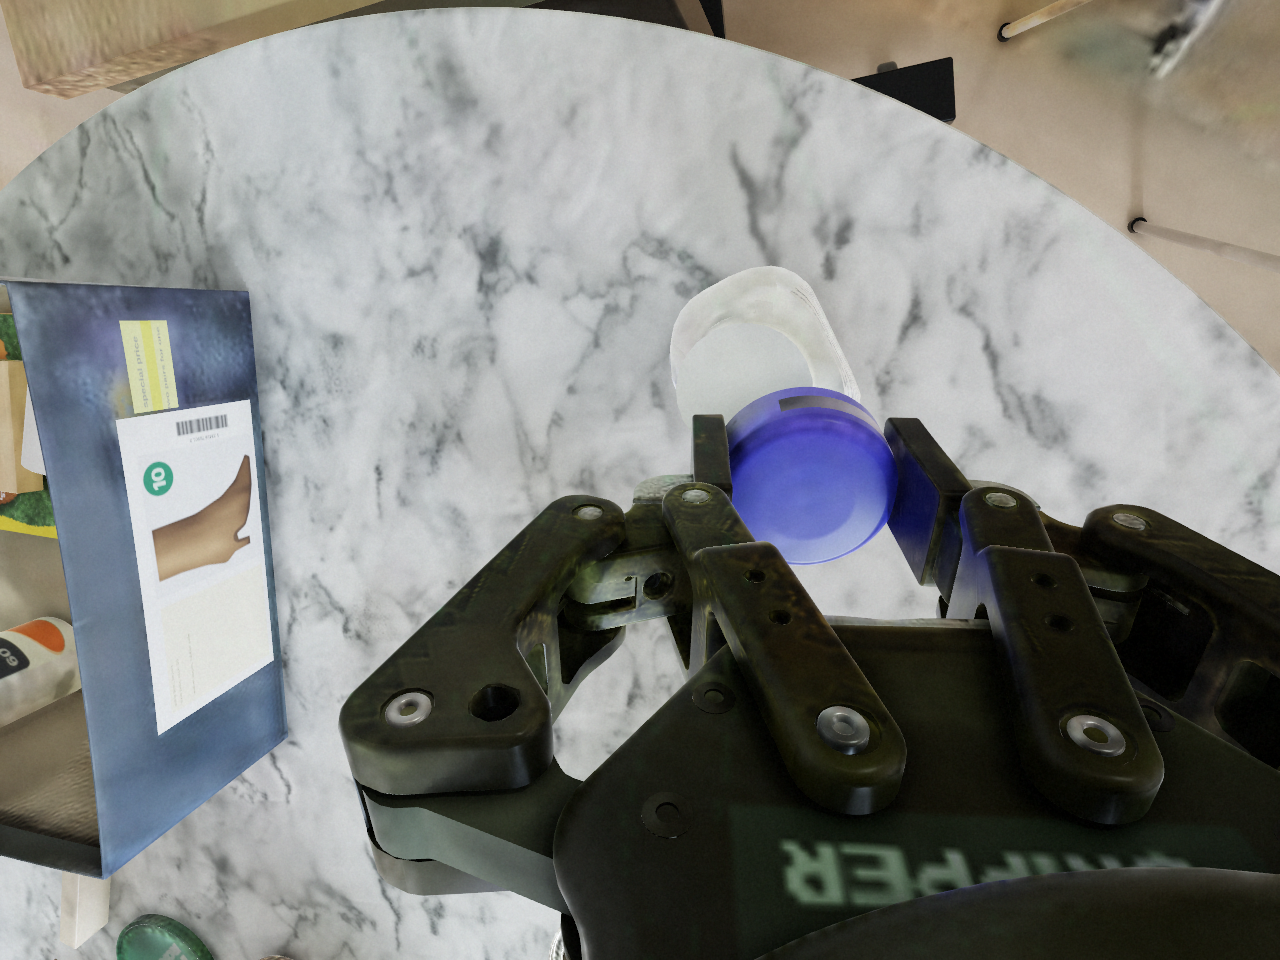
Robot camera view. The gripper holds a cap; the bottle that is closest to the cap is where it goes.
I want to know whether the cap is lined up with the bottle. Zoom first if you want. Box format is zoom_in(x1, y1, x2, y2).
zoom_in(550, 280, 1020, 750)
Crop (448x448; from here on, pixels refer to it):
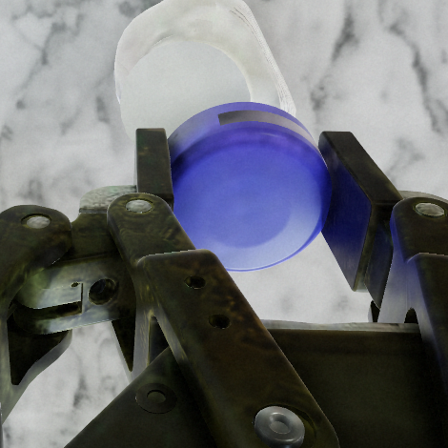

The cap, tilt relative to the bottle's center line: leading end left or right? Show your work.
Leading end at x=235, y=172
10 mm back along its center line: x=241, y=193
If it were straight, that would be at x=233, y=180
The difference has a component of 8.4 px right
At about 4.32 px/mm, that's 8.4 / 4.32 = 1.9 mm
Its rear end leans asin(1.9 / 10) = 11° that way, so its leading end points left
Answer: left

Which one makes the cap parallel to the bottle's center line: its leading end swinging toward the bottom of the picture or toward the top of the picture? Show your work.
Leading end at x=235, y=172
10 mm back along its center line: x=241, y=193
If it were straight, that would be at x=233, y=180
The difference has a component of 13.6 px toward the bottom of the picture
At about 4.13 px/mm, that's 13.6 / 4.13 = 3.3 mm
Its rear end leans asin(3.3 / 10) = 19° that way, so its leading end points toward the top of the picture
Answer: down

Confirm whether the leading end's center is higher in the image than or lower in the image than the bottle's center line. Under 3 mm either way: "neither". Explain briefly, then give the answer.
Leading end at x=235, y=172, bottle at x=183, y=106
Gap along the axis ≈ 19.9 mm
Pushed straight on, it lands at x=239, y=158
Its miss has a component of 50.0 px toward the bottom of the picture
Scale that way ≈ 3.58 px/mm
Offset = 50.0 / 3.58 = 14.0 mm
Answer: lower

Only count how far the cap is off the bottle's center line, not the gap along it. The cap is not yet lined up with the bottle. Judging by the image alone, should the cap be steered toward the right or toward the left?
Toward the left
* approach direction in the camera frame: [0.26, -0.21, 0.94]
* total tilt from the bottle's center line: 22 degrees
